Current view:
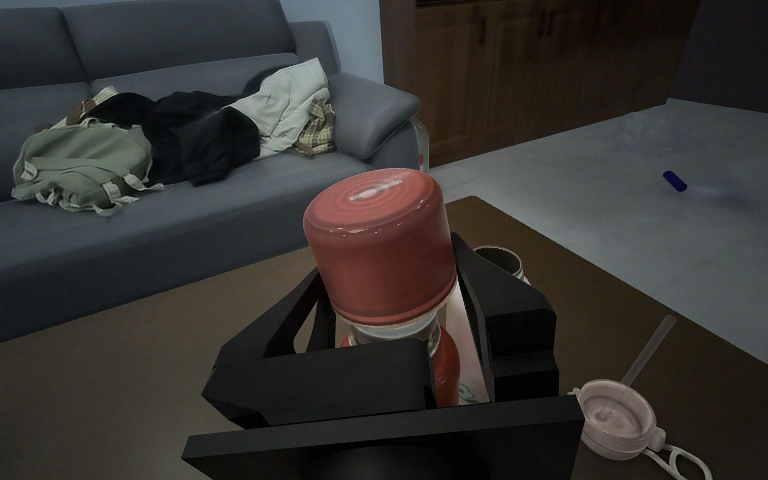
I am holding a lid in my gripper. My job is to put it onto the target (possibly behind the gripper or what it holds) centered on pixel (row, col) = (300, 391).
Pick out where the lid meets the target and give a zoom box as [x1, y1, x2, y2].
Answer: [230, 100, 540, 410]
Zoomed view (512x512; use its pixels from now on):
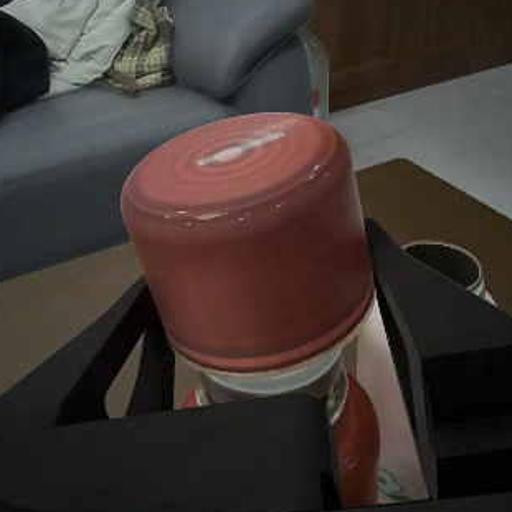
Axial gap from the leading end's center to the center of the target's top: 24.9 mm
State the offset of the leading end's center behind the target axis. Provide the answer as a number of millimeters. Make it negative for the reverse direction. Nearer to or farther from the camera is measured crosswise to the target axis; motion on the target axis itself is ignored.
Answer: -14.0
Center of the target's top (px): [267, 331]
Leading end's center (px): [268, 300]
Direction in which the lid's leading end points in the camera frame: [0.22, 0.83, 0.52]
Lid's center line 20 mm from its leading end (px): [253, 245]
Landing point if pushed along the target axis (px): [272, 360]
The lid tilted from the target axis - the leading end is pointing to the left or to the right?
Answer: Right
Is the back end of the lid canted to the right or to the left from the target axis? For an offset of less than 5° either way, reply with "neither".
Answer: Left
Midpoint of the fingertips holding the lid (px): [263, 256]
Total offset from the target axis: 14.0 mm
